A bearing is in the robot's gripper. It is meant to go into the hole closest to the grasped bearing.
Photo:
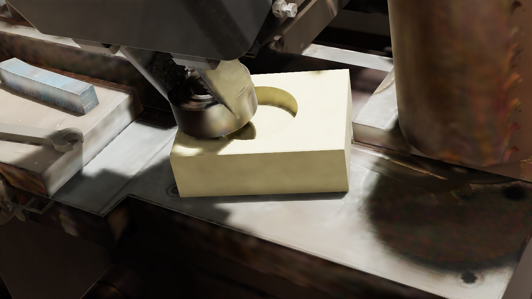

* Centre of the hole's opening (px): (253, 112)
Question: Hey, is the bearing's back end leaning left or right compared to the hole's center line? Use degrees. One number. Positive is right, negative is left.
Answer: -4
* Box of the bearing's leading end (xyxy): [177, 87, 258, 139]
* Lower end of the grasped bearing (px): (217, 112)
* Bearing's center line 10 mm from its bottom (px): (213, 99)
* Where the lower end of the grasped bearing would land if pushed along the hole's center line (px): (218, 116)
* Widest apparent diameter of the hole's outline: 90 px
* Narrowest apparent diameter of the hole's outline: 52 px
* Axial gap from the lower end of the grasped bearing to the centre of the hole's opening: 3.1 mm
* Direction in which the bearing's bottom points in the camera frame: [0.20, 0.76, 0.62]
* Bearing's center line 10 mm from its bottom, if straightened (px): (214, 98)
